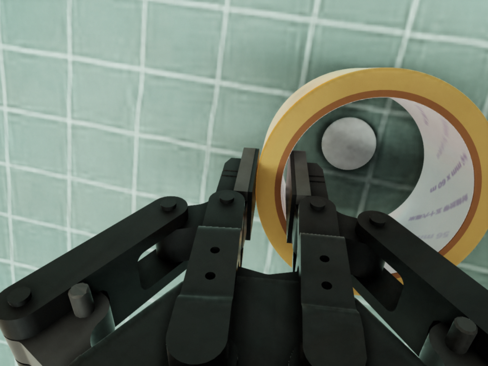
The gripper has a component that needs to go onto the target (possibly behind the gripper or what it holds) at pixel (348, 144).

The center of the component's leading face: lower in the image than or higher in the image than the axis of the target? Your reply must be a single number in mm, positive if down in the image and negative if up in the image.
7.8

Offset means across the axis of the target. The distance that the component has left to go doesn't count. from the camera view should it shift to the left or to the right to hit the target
to the left

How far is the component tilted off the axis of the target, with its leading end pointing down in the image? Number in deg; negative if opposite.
0

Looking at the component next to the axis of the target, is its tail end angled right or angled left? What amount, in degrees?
6° right

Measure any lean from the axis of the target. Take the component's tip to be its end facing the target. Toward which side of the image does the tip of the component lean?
Left

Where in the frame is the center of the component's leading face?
(351, 161)

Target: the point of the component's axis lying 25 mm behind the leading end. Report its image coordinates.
(360, 173)

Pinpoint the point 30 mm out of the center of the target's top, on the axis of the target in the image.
(352, 156)

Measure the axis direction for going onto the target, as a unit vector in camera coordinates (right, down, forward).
[0.20, -0.28, 0.94]

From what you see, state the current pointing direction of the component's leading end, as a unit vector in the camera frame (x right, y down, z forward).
[0.10, -0.29, 0.95]

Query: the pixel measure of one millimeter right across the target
1.9

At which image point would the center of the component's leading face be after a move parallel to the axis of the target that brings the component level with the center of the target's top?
(350, 159)
